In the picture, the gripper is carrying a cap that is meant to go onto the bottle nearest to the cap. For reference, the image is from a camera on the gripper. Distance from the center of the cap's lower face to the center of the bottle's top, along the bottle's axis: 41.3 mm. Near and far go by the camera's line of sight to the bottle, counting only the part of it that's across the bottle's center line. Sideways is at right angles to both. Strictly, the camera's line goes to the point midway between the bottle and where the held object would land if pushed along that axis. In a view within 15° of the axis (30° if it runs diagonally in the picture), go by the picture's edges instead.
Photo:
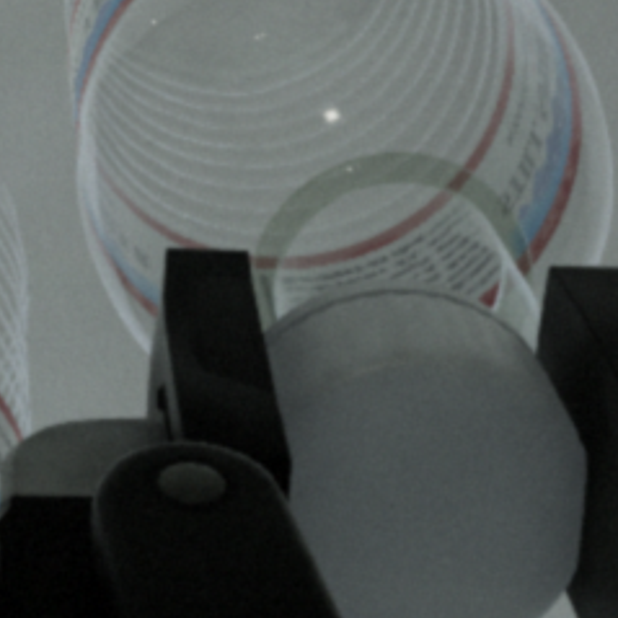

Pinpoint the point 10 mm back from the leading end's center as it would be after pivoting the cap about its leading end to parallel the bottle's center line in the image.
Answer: x=409, y=497
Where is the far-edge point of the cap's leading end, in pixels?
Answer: x=445, y=576
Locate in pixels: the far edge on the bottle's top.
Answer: x=441, y=407
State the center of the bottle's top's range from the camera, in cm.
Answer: 21.1 cm
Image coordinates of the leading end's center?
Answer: x=386, y=436
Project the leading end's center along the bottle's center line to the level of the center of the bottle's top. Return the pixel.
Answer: x=313, y=245
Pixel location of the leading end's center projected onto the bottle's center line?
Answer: x=483, y=489
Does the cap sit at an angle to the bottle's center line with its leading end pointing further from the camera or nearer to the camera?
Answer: further
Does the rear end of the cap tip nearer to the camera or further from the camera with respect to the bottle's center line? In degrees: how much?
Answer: 3 degrees nearer
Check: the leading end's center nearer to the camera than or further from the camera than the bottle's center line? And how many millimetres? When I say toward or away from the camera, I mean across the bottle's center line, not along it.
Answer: 8.1 mm nearer
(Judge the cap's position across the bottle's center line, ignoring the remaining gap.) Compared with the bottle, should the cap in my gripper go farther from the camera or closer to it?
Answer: It should go farther from the camera.
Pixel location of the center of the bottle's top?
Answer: x=392, y=289
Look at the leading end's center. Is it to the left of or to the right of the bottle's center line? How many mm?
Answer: 5.8 mm left
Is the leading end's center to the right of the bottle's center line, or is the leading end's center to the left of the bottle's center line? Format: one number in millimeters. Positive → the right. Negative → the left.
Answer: -5.8
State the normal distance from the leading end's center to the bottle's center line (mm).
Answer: 9.9
